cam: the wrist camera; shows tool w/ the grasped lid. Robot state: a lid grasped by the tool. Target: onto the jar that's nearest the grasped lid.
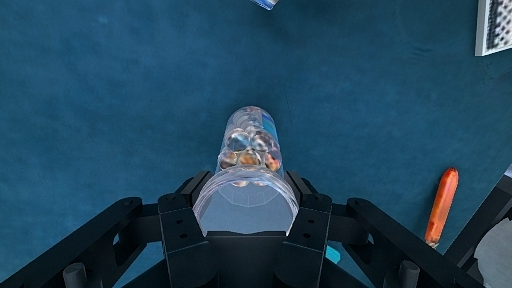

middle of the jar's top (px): [249, 178]
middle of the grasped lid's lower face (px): [247, 211]
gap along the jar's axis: 34.2 mm
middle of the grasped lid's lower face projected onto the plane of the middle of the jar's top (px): [246, 179]
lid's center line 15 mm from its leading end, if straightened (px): [247, 231]

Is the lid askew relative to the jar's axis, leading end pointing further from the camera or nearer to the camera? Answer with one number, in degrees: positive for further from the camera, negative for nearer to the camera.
+8

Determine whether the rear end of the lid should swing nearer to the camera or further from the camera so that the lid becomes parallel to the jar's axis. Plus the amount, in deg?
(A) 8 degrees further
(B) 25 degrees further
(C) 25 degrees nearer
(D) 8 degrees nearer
A

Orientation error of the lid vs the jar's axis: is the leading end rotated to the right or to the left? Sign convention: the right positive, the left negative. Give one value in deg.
0
